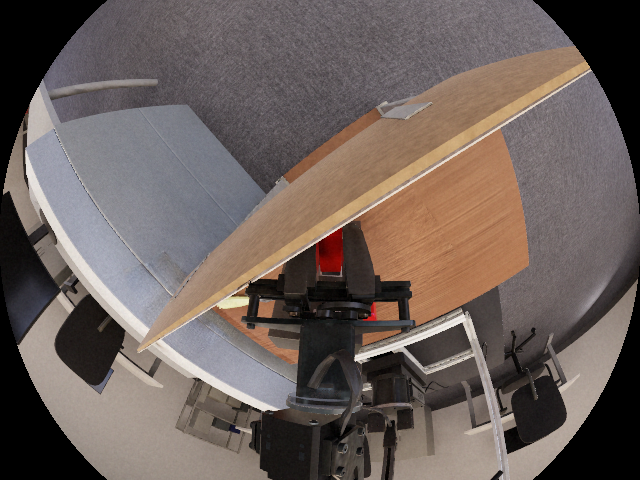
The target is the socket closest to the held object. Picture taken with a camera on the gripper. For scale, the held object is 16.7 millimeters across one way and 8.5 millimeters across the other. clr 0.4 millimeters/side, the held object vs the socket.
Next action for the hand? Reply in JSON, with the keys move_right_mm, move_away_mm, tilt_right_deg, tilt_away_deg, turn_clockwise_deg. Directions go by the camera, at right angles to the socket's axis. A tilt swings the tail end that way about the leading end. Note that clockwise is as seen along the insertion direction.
{"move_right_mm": -0.1, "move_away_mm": 4.2, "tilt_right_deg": 1, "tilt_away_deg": 5, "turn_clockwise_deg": 3}

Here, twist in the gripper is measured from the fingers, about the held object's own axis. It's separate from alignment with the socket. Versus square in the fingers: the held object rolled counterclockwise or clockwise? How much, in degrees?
0°
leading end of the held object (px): [330, 267]
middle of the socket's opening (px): [330, 270]
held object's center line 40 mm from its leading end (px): [329, 238]
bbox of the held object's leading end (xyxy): [320, 263, 340, 272]
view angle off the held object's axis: 29°
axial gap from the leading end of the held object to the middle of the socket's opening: 11 mm
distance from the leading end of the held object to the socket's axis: 4 mm
